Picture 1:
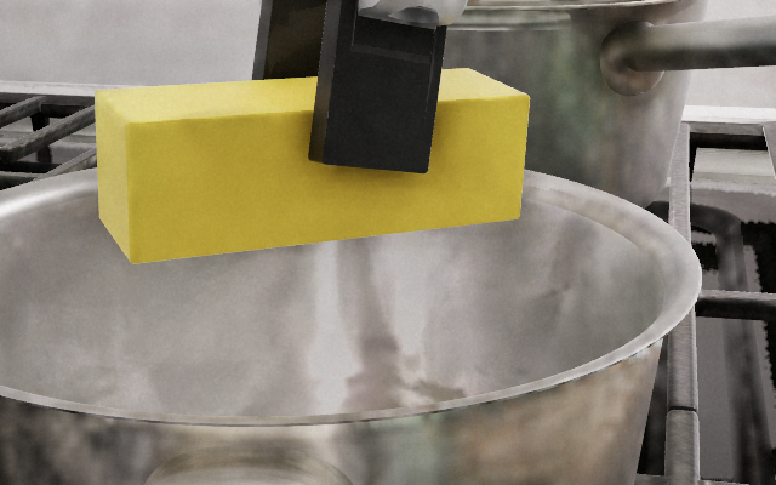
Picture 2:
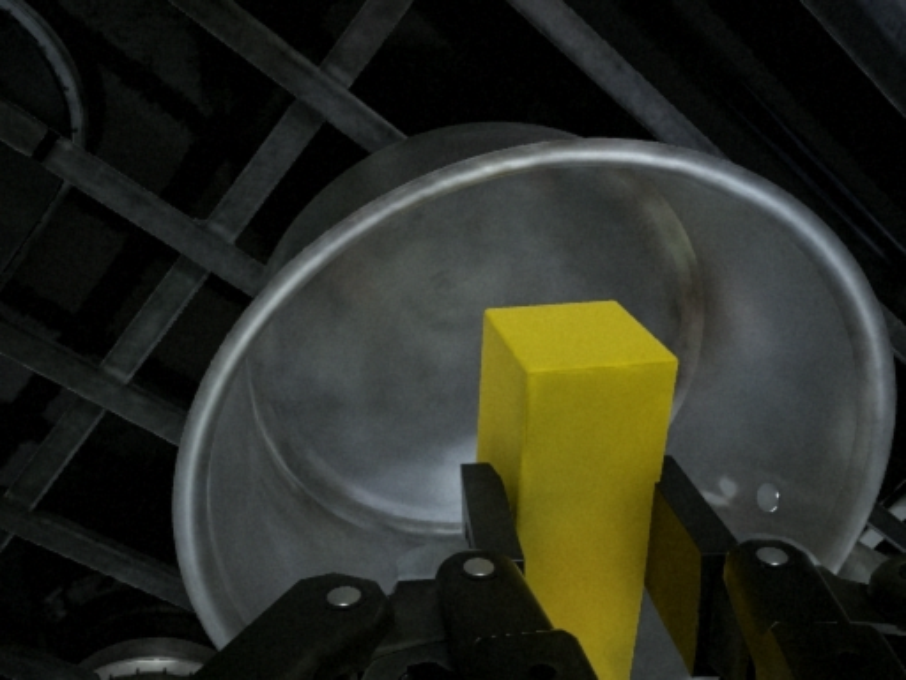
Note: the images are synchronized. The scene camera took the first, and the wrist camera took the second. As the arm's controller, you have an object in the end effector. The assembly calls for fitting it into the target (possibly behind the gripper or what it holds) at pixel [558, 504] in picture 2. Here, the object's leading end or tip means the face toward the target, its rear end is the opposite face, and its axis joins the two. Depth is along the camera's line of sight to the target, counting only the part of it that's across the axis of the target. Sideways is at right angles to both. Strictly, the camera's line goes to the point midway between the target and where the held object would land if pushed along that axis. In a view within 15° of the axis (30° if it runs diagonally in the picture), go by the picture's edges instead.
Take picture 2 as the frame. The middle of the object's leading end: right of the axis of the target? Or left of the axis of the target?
left
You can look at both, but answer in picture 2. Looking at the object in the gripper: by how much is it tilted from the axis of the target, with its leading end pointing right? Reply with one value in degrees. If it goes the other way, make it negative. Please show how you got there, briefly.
Leading end at x=535, y=486
20 mm back along its center line: x=570, y=546
If it were straight, that would be at x=564, y=549
The difference has a component of 6.7 px right
At about 5.44 px/mm, that's 6.7 / 5.44 = 1.2 mm
Its rear end leans asin(1.2 / 20) = 3° that way, so its leading end points left
Final answer: -3
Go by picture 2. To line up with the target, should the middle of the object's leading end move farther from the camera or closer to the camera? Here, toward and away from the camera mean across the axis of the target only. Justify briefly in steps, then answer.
Picture 2: leading end at x=535, y=486, target at x=558, y=504
Picture 1: leading end at x=314, y=219, target at x=292, y=246
Let g be the gap along the axis, d the offset away from picture 2's camera, and s the offset to the right in picture 2
s ≈ -2.8 mm
In picture 2 it looks -5.3 mm out along the axis: 0.65 g + 0.76 d + 0.01 s = -5.3
In picture 1 it looks 5.2 mm out along the axis: 0.95 g - 0.22 d - 0.22 s = 5.2
Solving: g = 2.7 mm, d = -9.2 mm
Final answer: farther
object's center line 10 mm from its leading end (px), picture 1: x=315, y=171
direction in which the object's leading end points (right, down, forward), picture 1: [-0.04, 0.94, 0.35]
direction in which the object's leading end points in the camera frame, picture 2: [-0.24, -0.41, 0.88]
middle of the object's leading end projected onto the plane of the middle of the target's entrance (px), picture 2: x=531, y=478
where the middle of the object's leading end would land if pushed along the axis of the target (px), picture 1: x=314, y=232
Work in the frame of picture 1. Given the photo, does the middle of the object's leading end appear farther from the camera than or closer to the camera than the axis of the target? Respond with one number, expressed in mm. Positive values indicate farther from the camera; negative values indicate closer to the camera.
8.6
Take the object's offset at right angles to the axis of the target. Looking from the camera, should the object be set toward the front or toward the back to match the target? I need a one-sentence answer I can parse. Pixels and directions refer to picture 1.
It should be set toward the front.
